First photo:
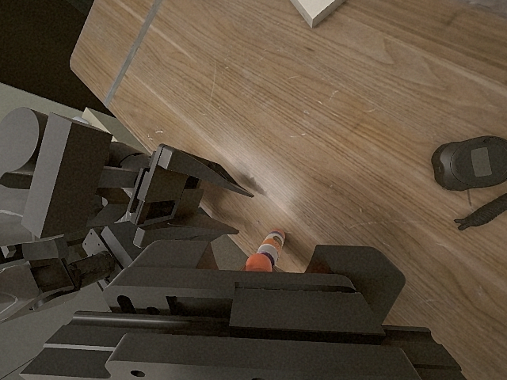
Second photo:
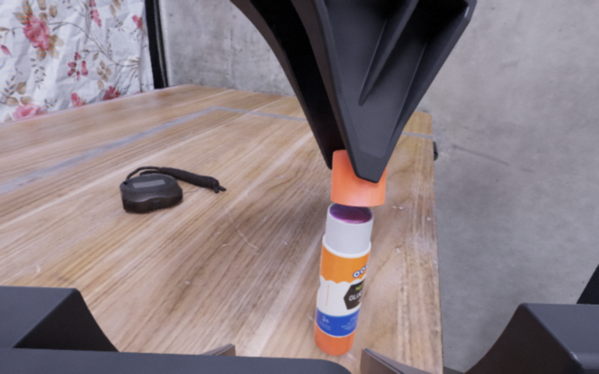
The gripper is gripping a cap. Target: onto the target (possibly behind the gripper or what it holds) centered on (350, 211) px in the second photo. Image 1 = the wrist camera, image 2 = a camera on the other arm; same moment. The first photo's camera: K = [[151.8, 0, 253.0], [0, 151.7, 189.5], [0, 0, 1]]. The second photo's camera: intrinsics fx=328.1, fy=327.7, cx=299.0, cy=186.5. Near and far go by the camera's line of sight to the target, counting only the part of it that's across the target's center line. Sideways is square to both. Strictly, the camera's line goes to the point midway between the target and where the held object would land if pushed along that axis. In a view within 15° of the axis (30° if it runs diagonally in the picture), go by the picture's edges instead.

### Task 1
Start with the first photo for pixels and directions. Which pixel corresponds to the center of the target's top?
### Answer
x=264, y=261
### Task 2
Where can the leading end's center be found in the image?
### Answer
x=258, y=265
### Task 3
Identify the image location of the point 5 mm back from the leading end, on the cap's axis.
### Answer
x=258, y=268
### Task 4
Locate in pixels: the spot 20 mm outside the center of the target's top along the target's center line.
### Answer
x=259, y=271
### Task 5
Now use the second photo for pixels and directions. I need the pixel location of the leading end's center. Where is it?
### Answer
x=357, y=200
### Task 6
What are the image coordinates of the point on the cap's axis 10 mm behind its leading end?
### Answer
x=358, y=181
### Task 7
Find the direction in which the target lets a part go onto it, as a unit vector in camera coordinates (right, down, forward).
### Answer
[-0.05, 0.89, 0.44]
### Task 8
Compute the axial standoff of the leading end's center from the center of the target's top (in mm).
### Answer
9.0
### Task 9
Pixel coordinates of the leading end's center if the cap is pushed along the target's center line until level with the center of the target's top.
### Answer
x=355, y=215
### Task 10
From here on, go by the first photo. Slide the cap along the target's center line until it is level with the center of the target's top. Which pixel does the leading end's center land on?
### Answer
x=260, y=261
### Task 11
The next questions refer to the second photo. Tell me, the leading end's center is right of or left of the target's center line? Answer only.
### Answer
right
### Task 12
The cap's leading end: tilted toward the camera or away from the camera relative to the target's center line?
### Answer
toward
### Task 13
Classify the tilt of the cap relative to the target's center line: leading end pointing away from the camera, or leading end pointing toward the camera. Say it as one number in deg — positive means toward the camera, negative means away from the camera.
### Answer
15
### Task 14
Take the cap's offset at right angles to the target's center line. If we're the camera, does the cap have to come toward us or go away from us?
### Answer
away from us
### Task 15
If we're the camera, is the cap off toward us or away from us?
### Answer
toward us
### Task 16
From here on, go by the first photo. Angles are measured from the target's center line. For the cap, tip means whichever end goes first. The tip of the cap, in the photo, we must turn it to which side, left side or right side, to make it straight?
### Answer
right
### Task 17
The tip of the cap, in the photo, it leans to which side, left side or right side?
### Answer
left
